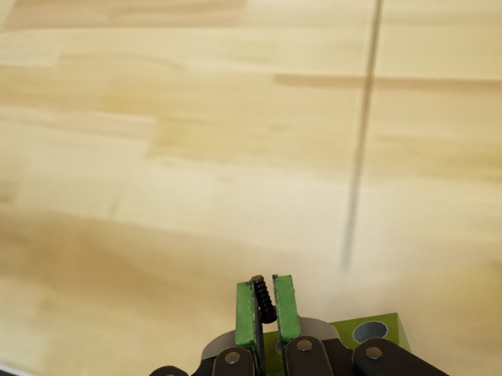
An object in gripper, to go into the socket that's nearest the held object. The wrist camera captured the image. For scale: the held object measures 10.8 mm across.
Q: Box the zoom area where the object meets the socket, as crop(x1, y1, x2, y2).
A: crop(220, 256, 340, 376)
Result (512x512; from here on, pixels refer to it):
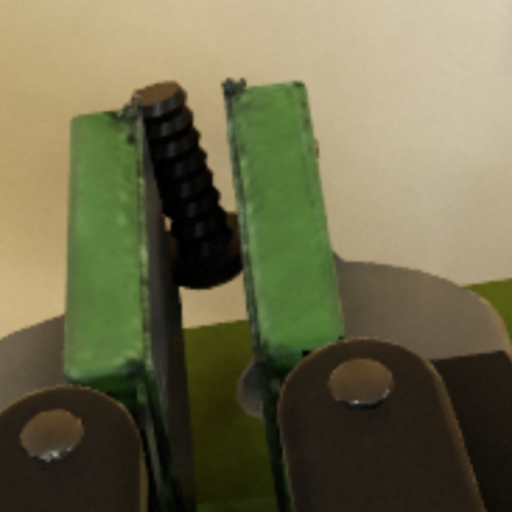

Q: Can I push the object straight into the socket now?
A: Not yet. Swing the object's tail end 4° to the left, pivoting on its leading end. Move the object 4 mm to the right and 3 mm nearer to the camera. Then guide it straight in.

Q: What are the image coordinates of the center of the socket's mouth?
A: (302, 371)

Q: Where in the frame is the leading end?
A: (215, 273)

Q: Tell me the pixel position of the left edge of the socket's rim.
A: (241, 399)

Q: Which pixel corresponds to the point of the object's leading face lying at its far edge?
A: (206, 252)

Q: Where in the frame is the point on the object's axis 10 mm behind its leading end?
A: (184, 181)

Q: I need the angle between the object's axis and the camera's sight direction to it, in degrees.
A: 63°

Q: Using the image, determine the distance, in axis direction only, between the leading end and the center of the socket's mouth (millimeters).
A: 12 mm

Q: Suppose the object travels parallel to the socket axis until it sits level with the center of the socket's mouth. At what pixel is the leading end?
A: (258, 373)

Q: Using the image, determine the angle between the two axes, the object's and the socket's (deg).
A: 4°
